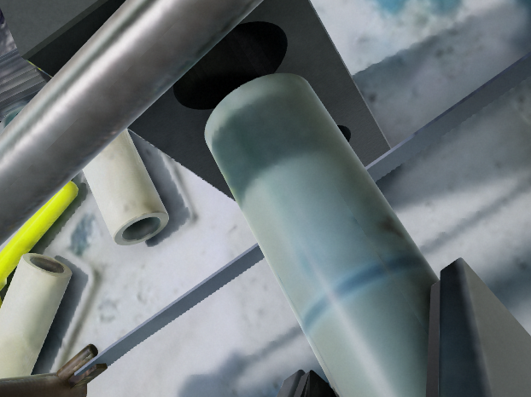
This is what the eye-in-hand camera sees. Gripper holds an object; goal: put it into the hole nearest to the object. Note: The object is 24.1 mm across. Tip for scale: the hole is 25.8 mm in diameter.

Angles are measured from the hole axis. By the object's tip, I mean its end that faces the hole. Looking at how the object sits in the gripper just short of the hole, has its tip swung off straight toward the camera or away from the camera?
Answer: Its tip has swung 6° away from the camera.
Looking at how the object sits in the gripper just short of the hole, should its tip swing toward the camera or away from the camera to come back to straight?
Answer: Its tip should swing 6° toward the camera.
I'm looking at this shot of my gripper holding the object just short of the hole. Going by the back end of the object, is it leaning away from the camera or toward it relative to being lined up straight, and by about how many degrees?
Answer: Toward the camera, 6°
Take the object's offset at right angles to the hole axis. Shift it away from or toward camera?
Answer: Toward
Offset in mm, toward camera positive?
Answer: -5 mm
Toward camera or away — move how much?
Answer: 5 mm toward the camera.
